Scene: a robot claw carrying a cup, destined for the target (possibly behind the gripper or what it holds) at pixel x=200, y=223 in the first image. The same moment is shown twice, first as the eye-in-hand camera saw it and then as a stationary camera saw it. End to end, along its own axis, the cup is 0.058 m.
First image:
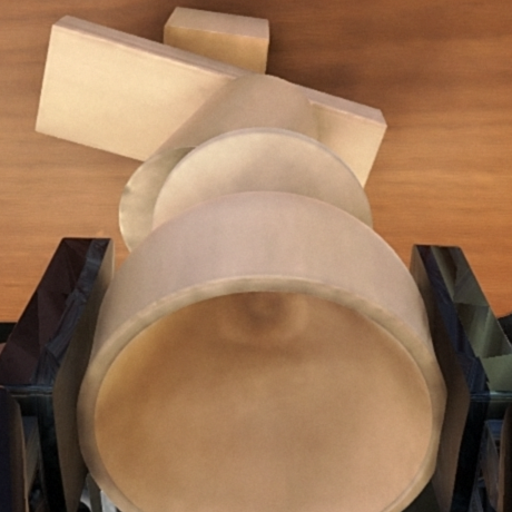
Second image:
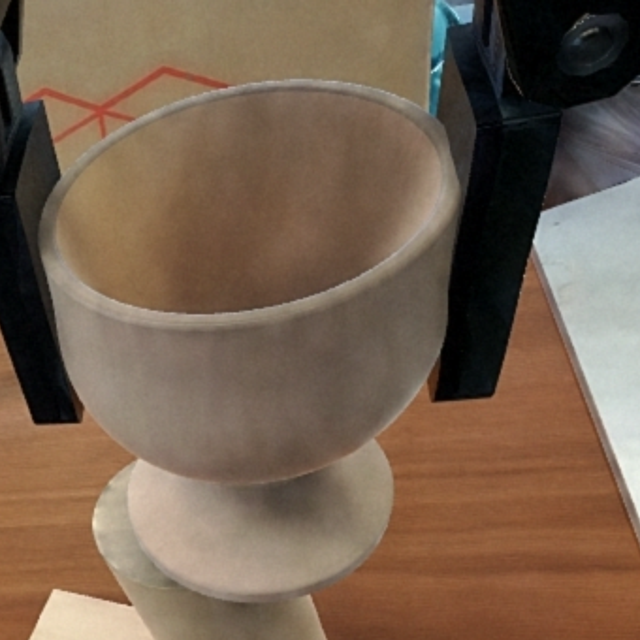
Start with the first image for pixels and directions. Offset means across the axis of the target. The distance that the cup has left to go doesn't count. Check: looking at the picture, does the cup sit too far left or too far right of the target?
Too far right

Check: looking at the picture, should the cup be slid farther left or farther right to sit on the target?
Farther left

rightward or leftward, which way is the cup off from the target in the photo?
rightward
